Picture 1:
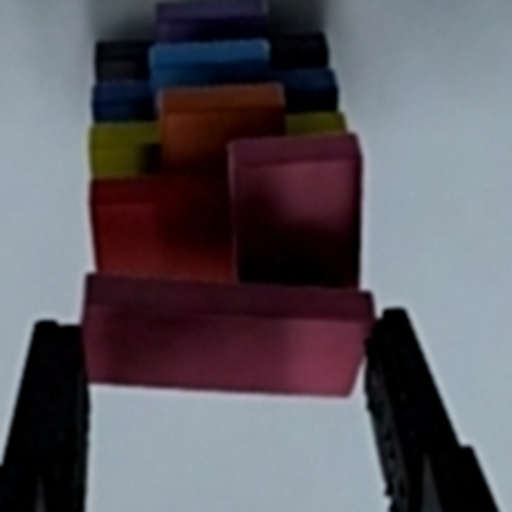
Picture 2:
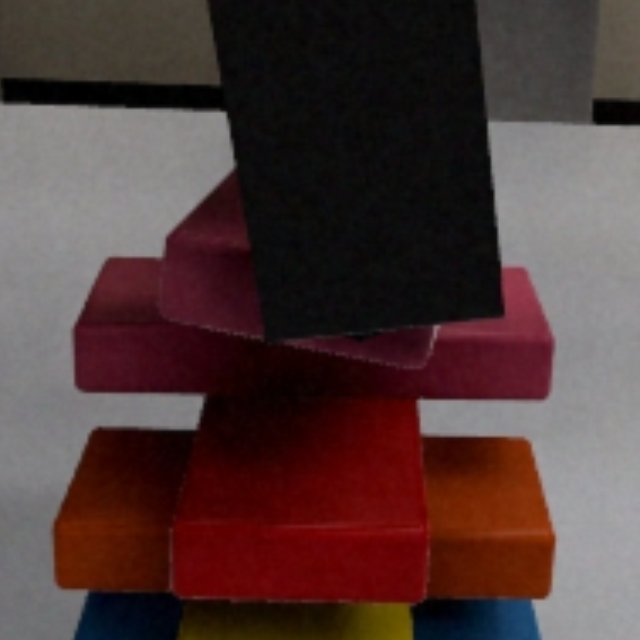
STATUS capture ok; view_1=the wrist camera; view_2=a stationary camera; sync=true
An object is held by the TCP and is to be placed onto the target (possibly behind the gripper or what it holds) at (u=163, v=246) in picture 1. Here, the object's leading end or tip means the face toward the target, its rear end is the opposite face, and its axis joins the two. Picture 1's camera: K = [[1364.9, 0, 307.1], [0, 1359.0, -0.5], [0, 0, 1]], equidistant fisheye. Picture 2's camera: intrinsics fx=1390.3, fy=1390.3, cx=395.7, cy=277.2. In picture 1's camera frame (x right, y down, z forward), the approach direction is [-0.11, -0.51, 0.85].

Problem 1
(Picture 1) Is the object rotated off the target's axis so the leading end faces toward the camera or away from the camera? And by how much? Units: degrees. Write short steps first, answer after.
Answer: If it were straight, the object would be seen about 44° from end-on
It's seen about 51° from end-on
Its rear end leans 51 - 44 = 7° away from the camera, so its leading end points toward the camera
=> 7 degrees toward

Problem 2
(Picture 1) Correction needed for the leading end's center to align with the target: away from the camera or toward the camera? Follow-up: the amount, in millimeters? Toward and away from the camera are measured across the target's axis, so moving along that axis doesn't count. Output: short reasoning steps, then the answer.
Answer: Picture 1: leading end at (221, 321), target at (163, 246)
Picture 2: leading end at (343, 254), target at (306, 458)
Let g be the gap along the axis, d the offset away from picture 1's camera, and s the offset to the right in picture 1
s ≈ 8.3 mm
In picture 1 it looks 11.7 mm out along the axis: 0.66 g + 0.75 d - 0.02 s = 11.7
In picture 2 it looks 17.2 mm out along the axis: 0.89 g - 0.01 d + 0.45 s = 17.2
Solving: g = 15.2 mm, d = 2.5 mm
=> 2.5 mm toward

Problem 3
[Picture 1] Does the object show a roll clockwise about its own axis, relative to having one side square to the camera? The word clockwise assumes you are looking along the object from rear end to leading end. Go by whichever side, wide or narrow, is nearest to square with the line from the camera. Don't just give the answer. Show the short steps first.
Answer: Across its leading end, its midline runs from (80, 311) to (359, 328)
Square to the camera, that would run from (80, 327) to (363, 312)
So it's rolled about 11° clockwise
=> Yes

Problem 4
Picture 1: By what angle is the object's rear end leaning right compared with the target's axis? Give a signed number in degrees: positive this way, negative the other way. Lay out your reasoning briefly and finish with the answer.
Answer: Leading end at (221, 321)
10 mm back along its center line: (225, 373)
If it were straight, that would be at (226, 368)
The difference has a component of 1.3 px left
At about 6.84 px/mm, that's 1.3 / 6.84 = 0.2 mm
Its rear end leans asin(0.2 / 10) = 1° that way, so its leading end points right
=> -1

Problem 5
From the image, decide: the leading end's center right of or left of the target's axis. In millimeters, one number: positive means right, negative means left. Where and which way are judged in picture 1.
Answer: 8.3

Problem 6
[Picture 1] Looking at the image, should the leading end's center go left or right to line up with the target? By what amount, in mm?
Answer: 8.3 mm left

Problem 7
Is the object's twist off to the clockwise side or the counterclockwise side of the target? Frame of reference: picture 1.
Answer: clockwise
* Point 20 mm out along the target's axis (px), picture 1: (167, 335)
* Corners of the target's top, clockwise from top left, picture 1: (86, 201), (235, 194), (237, 288), (95, 295)
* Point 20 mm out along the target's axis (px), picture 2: (311, 227)
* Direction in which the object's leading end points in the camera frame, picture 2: [-0.15, 0.93, 0.34]
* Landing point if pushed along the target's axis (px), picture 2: (338, 416)
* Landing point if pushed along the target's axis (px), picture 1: (216, 255)
